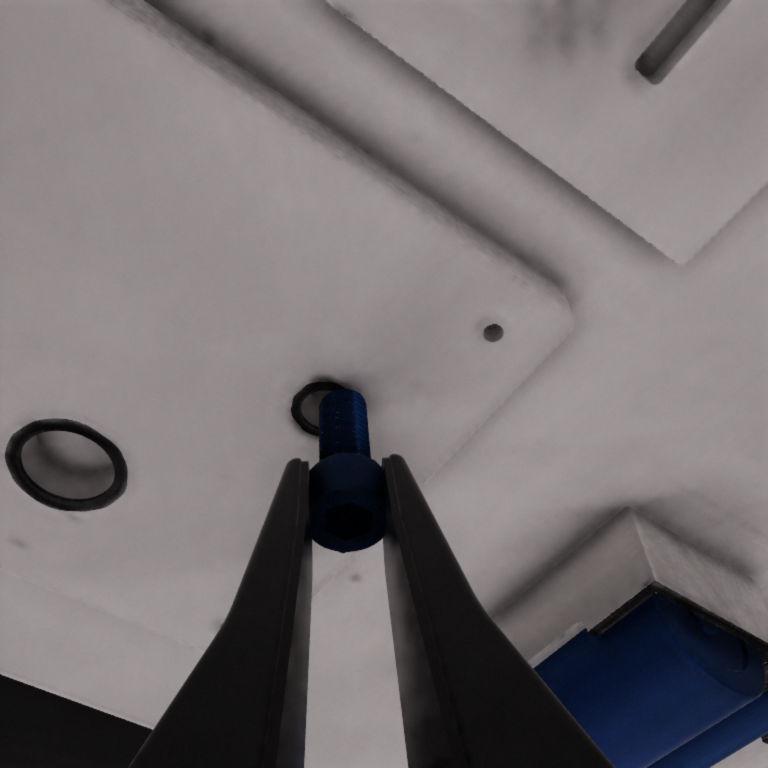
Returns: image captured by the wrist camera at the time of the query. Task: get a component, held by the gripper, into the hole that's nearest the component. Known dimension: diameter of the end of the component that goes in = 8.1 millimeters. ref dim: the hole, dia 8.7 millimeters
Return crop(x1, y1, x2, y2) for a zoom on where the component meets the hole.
crop(220, 250, 470, 500)
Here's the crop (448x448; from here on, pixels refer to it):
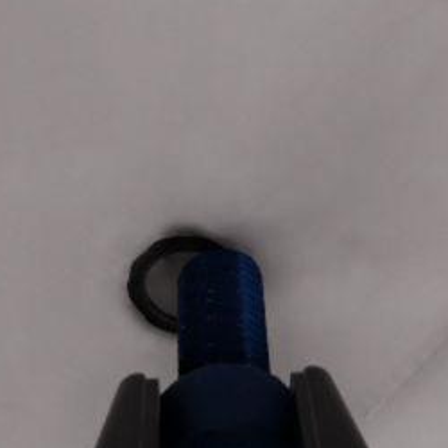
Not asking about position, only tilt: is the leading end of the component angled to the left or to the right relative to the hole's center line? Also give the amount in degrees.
4° left
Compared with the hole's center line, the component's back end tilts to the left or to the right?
right
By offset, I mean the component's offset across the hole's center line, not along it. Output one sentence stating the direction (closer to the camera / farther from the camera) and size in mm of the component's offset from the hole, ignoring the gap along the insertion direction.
The component is 2.6 mm closer to the camera.
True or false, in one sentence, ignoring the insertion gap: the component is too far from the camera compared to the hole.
False, it is not too far from the camera.
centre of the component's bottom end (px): (219,279)
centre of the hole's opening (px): (189,288)
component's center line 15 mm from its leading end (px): (224,380)
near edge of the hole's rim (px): (192,251)
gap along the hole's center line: 0.0018 m
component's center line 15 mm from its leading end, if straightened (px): (213,380)
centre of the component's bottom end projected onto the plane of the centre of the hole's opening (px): (220,269)
